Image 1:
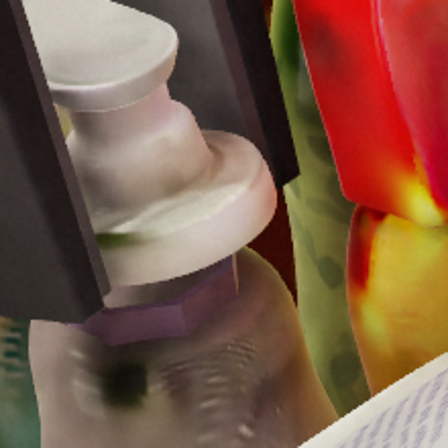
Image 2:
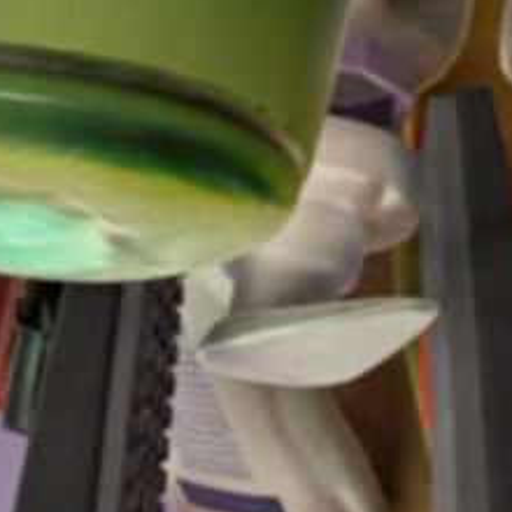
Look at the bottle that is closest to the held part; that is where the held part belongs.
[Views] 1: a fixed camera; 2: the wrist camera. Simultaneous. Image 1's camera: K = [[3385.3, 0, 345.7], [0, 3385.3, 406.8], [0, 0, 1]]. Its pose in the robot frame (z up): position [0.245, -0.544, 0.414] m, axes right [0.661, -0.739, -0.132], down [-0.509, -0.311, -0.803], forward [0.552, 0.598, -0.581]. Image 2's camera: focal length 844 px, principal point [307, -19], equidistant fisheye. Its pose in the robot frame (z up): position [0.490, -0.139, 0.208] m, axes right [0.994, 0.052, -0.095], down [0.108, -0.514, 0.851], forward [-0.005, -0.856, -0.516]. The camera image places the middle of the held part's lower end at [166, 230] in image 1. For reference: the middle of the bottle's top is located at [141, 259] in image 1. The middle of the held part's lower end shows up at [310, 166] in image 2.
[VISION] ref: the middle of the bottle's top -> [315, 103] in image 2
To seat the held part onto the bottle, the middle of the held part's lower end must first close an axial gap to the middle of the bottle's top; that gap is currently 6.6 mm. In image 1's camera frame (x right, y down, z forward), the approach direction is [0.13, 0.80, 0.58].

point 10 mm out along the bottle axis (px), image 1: [129, 197]
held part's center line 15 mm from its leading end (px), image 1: [135, 132]
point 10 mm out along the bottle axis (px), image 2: [307, 176]
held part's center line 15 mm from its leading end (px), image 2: [299, 270]
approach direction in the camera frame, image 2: [0.10, -0.85, 0.52]
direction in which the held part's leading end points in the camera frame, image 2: [0.09, -0.77, 0.64]
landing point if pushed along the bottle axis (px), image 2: [314, 120]
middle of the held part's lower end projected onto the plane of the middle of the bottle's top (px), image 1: [174, 270]
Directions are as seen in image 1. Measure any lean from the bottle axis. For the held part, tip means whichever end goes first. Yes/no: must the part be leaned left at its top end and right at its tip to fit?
no
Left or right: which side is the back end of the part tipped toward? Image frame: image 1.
Left
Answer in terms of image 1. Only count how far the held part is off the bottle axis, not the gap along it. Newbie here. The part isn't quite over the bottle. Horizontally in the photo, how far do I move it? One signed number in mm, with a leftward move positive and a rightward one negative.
+4 mm
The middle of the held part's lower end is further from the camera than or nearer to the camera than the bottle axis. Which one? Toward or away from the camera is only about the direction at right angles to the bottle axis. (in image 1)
nearer
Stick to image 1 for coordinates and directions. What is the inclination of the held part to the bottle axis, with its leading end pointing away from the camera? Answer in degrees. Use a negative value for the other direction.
-6.4
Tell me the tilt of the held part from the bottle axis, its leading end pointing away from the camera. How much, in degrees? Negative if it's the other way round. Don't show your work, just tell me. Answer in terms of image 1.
-6.4
